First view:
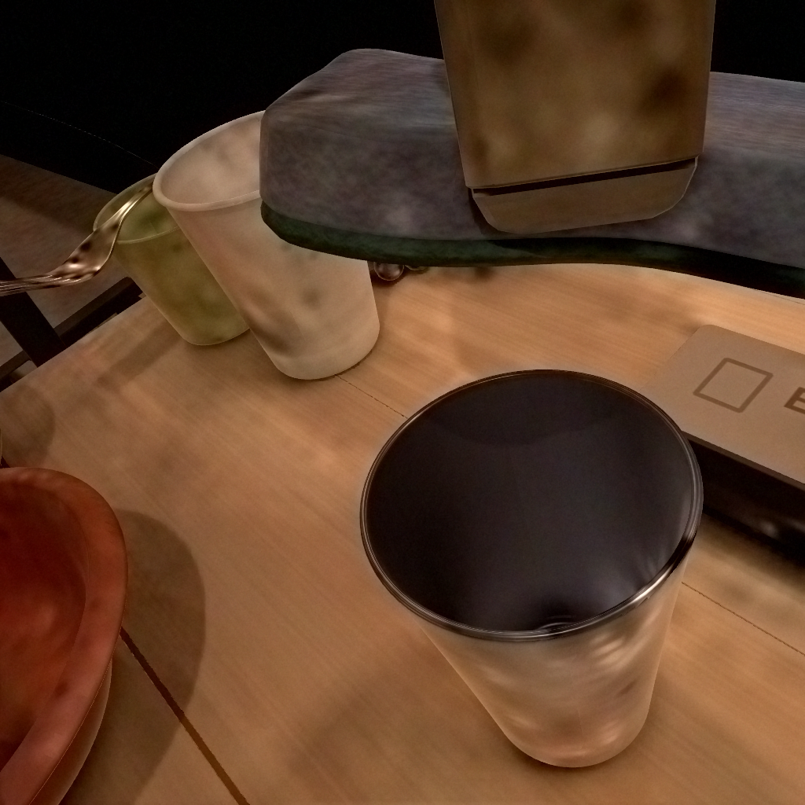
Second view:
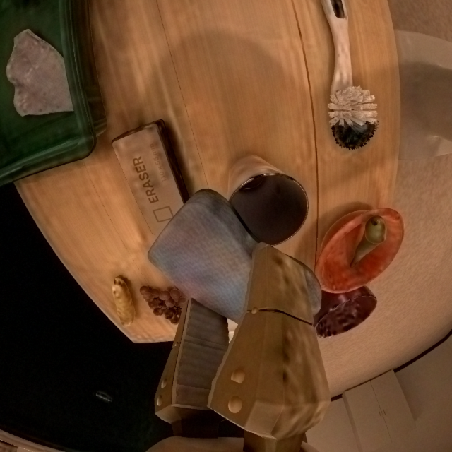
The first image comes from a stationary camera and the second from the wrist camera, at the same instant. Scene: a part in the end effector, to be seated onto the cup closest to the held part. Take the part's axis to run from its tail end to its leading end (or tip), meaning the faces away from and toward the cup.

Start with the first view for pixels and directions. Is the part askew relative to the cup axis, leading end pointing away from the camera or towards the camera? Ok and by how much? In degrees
10° towards

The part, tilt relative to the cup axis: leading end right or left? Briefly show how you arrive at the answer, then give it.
Leading end at (574, 206)
10 mm back along its center line: (583, 155)
If it were straight, that would be at (569, 160)
The difference has a component of 15.3 px right
At about 5.47 px/mm, that's 15.3 / 5.47 = 2.8 mm
Its tail end leans asin(2.8 / 10) = 16° that way, so its leading end points left
=> left

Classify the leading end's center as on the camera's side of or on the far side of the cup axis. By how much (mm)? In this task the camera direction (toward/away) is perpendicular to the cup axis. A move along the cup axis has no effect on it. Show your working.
The first view: leading end at (574, 206), cup at (520, 483)
The second view: leading end at (240, 267), cup at (268, 214)
Let g be the gap along the axis, d the offset away from the first view's camera, and s the offset to the right in the first view
s ≈ 20.1 mm
In the first view it looks 50.7 mm out along the axis: 0.64 g + 0.77 d - 0.07 s = 50.7
In the second view it looks -33.6 mm across the axis (right is positive): -0.87 d - 0.5 s = -33.6
Solving: g = 48.8 mm, d = 27.1 mm
=> 27.1 mm to the far side
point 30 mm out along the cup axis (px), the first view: (498, 386)
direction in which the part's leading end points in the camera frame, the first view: [-0.04, 0.82, 0.57]
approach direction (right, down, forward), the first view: [0.25, 0.70, 0.67]
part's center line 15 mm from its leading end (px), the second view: (235, 282)
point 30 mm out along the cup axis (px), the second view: (278, 234)
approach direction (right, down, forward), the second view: [-0.09, -0.55, 0.83]
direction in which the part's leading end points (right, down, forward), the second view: [0.24, -0.53, 0.81]
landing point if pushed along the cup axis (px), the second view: (232, 227)
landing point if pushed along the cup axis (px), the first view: (594, 384)
